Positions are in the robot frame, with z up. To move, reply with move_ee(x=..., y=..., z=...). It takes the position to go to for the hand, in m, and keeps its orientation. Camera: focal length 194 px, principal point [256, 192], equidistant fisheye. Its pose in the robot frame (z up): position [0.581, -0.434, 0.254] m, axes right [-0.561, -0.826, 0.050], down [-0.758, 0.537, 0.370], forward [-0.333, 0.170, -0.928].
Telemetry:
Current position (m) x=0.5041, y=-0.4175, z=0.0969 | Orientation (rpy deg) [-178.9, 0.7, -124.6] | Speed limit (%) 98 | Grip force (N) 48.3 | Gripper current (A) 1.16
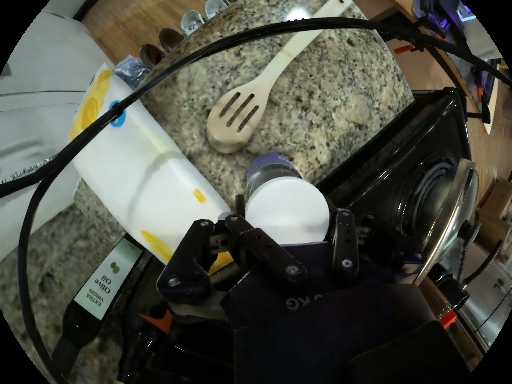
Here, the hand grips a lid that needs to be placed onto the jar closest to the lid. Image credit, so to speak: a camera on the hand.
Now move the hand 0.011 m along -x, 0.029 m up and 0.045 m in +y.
move_ee(x=0.4931, y=-0.3725, z=0.1259)

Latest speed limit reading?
98%

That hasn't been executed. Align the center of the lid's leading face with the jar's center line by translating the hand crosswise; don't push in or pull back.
move_ee(x=0.5001, y=-0.4168, z=0.0969)
